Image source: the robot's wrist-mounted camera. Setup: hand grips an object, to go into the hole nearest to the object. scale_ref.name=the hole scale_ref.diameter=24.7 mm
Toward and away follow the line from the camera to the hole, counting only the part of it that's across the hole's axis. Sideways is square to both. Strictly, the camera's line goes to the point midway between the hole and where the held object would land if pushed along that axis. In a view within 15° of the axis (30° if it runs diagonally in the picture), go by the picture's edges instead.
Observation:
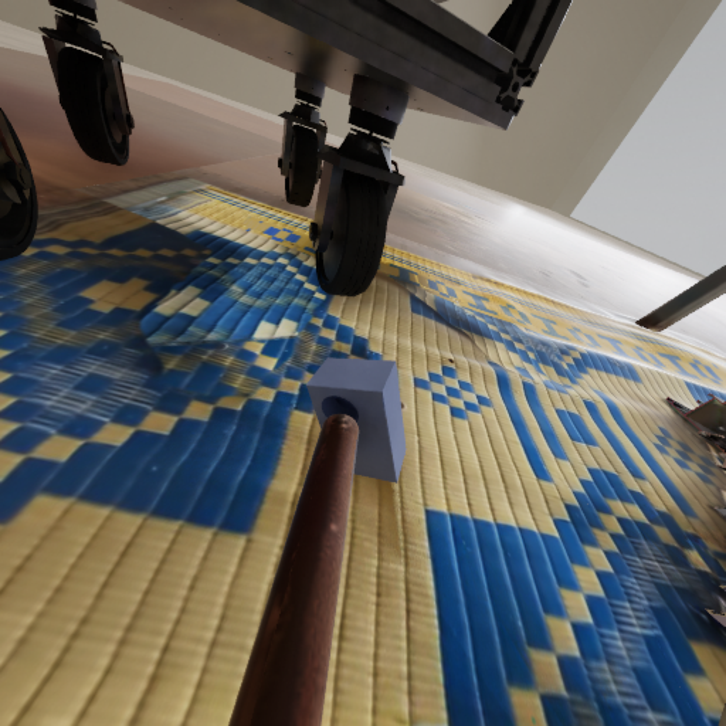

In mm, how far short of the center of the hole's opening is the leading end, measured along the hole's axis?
9.1 mm
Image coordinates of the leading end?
(341, 427)
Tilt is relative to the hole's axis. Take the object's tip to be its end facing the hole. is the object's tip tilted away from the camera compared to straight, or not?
yes
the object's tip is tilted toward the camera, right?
no
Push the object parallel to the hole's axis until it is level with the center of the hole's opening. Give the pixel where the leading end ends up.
(346, 416)
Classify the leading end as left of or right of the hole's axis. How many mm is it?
5.3 mm right
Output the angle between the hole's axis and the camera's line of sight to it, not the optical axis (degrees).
50
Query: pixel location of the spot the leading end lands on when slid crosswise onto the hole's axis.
(333, 422)
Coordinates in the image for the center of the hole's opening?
(339, 411)
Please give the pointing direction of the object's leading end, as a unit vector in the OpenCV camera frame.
[0.08, -0.45, 0.89]
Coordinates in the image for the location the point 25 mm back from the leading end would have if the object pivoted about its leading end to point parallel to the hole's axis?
(322, 461)
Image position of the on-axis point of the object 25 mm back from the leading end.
(334, 459)
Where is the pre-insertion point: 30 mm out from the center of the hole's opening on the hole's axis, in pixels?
(317, 450)
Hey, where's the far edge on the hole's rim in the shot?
(333, 422)
